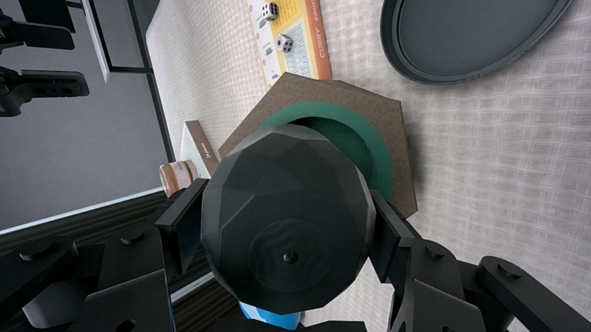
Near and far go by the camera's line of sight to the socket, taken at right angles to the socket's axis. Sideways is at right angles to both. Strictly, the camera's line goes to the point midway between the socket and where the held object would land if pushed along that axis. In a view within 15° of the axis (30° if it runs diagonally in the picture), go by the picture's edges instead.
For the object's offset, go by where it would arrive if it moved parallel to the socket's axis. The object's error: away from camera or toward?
Away from the camera.
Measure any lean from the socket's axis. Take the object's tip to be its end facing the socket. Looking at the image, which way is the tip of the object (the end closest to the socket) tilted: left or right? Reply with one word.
left
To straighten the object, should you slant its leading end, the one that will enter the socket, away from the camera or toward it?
toward
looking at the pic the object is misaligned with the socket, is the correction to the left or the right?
to the right
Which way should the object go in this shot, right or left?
It should go right.
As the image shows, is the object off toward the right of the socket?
No
